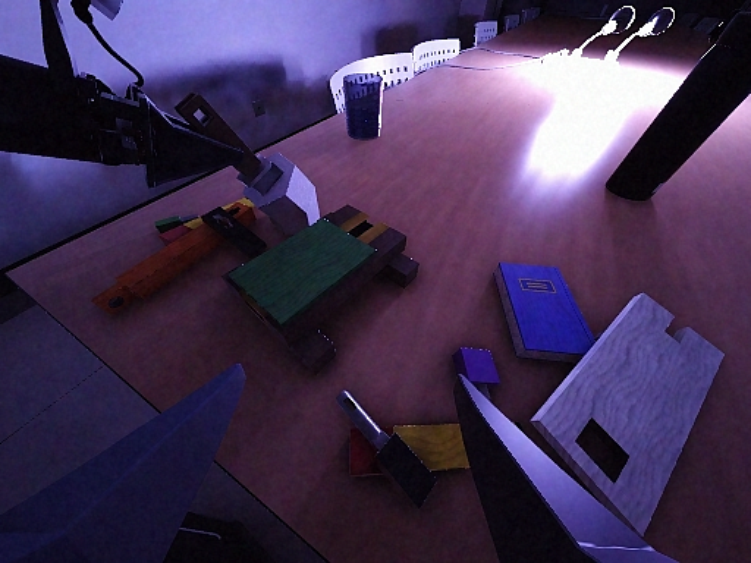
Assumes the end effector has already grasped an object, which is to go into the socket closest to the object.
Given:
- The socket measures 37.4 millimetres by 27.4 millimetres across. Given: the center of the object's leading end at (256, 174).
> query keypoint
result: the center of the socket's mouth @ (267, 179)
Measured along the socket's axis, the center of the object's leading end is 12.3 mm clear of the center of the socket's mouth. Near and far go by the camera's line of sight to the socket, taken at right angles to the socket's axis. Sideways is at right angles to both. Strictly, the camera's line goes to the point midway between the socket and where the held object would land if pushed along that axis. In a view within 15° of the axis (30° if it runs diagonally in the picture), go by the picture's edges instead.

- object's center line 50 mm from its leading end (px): (217, 133)
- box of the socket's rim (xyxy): [251, 161, 284, 197]
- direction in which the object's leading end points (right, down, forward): [0.37, 0.43, 0.82]
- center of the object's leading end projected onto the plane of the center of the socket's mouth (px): (264, 180)
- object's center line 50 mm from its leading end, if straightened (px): (216, 140)
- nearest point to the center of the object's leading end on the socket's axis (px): (259, 172)
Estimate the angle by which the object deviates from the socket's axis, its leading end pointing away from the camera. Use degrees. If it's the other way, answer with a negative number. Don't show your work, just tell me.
-11
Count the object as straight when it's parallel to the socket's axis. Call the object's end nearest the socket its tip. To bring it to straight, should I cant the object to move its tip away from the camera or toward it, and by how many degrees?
Tip away from the camera, 11°
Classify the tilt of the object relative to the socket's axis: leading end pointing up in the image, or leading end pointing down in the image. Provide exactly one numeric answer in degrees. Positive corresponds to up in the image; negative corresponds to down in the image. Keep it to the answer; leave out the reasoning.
-6
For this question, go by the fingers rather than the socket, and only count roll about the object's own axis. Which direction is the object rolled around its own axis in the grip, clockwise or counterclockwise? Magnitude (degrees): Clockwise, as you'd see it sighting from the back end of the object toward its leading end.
counterclockwise, 5 deg
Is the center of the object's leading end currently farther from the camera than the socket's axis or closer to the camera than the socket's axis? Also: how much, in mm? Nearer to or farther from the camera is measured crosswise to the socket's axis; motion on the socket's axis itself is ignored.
Unclear from this view: somewhere between 1.0 mm closer and 10.0 mm farther. I'd look again from closer, or from another side.
